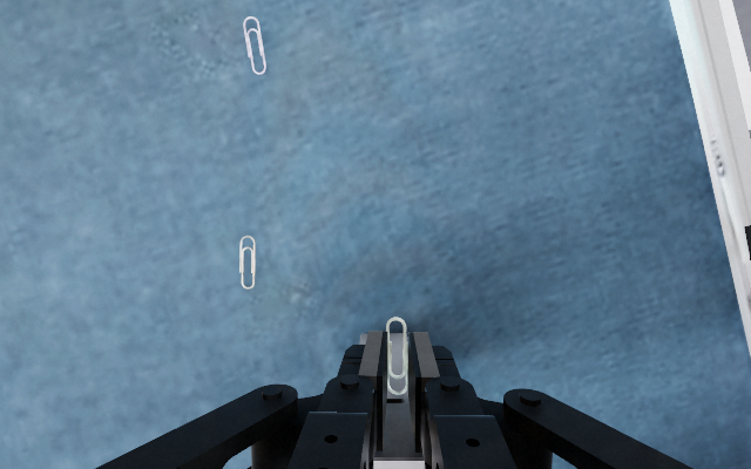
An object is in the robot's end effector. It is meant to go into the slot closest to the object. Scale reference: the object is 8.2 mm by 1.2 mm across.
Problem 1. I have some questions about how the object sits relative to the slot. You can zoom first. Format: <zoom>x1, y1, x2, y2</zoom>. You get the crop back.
<zoom>330, 300, 450, 420</zoom>
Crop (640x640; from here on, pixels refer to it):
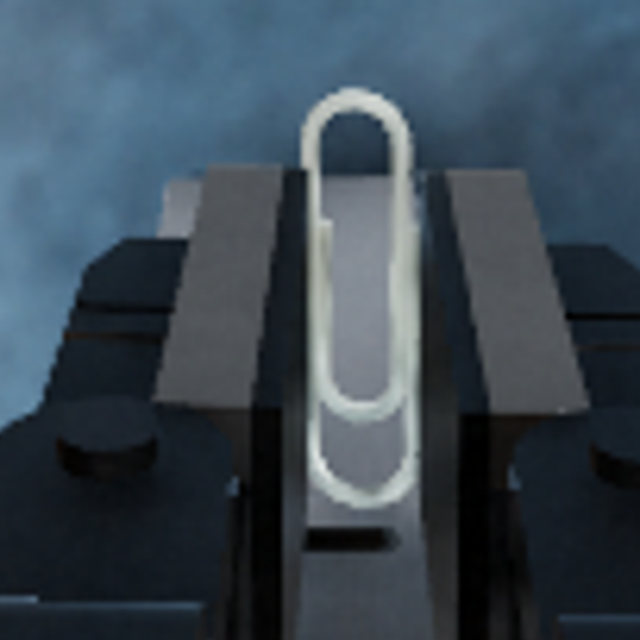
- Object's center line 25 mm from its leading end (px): (363, 144)
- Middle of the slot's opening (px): (311, 540)
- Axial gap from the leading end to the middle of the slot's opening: 2.4 mm
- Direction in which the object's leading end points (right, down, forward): [0.00, 0.99, 0.11]
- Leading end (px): (361, 505)
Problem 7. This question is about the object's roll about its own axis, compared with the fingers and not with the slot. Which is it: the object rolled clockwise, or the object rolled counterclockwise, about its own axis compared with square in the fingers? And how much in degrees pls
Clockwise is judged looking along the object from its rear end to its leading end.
Clockwise, 6.4°
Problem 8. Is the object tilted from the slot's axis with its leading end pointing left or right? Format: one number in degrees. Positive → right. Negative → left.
-0.6
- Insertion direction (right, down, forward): [0.01, 1.00, 0.09]
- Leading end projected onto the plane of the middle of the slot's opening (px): (361, 539)
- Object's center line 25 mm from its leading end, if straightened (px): (358, 141)
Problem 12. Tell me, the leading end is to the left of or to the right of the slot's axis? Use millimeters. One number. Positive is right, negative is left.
3.3
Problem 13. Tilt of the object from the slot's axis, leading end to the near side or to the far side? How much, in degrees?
Far side, 1.0°
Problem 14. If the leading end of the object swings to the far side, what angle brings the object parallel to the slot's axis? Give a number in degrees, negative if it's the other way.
-1.0
